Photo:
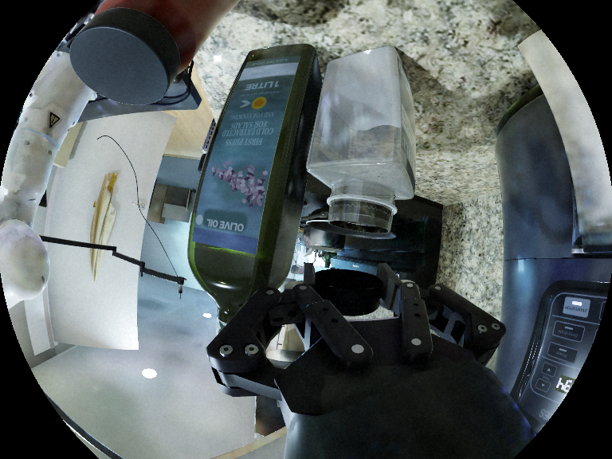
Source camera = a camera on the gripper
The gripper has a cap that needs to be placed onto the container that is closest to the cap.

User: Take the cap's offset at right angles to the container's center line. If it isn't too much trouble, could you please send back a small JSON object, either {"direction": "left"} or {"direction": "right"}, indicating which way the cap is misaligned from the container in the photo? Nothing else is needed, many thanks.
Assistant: {"direction": "left"}
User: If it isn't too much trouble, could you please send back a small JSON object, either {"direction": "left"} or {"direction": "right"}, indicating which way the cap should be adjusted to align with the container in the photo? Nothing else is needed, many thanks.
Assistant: {"direction": "right"}
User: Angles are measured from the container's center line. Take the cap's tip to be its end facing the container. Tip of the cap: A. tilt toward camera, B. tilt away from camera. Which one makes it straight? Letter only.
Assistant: B
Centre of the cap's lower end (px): [347, 277]
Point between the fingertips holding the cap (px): [345, 272]
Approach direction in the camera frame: [0.16, -0.98, 0.10]
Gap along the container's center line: 39.0 mm
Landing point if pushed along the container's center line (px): [355, 227]
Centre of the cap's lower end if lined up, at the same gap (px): [351, 278]
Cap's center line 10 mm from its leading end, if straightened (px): [345, 290]
